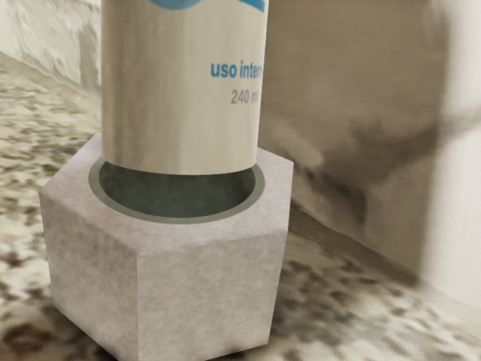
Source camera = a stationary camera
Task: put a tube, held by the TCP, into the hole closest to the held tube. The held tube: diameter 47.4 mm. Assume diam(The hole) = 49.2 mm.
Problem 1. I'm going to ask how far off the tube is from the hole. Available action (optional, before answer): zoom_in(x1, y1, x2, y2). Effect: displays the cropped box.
zoom_in(40, 10, 320, 290)
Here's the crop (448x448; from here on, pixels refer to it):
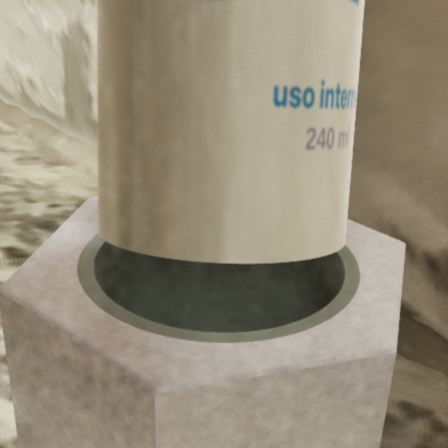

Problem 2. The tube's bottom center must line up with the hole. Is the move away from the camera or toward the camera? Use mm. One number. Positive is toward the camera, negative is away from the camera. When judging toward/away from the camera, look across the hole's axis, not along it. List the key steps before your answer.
Bottom at (224, 233), hole at (222, 261)
Gap along the axis ≈ 6.5 mm
Pushed straight in, it lands at (223, 262)
Its miss has a component of 0.2 px toward the camera
Scale that way ≈ 2.47 px/mm
Offset = 0.2 / 2.47 = 0.1 mm
So: -0.1

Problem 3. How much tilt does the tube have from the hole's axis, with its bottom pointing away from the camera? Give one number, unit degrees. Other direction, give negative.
-15

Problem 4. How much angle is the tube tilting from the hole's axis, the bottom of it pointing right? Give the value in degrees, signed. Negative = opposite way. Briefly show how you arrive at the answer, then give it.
Bottom at (224, 233)
30 mm back along its center line: (230, 74)
If it were straight, that would be at (229, 81)
The difference has a component of 0.7 px right
At about 5.59 px/mm, that's 0.7 / 5.59 = 0.1 mm
Its top leans asin(0.1 / 30) = 0° that way
So: 0

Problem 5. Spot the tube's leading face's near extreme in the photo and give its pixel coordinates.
(223, 263)

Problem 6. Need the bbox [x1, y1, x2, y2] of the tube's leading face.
[97, 210, 345, 263]

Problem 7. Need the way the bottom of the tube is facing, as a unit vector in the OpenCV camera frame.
[-0.07, 0.96, 0.25]
